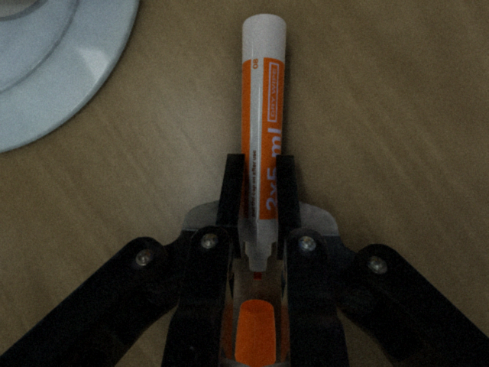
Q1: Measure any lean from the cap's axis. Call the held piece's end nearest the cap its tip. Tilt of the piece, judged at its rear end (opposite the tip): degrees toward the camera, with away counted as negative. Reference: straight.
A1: 2°

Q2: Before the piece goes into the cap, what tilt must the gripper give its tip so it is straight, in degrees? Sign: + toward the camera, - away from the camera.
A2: +2°

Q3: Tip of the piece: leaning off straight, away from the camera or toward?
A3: Away

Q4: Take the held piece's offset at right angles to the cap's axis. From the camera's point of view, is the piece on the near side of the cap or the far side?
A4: The near side.

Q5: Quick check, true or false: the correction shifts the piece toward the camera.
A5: False
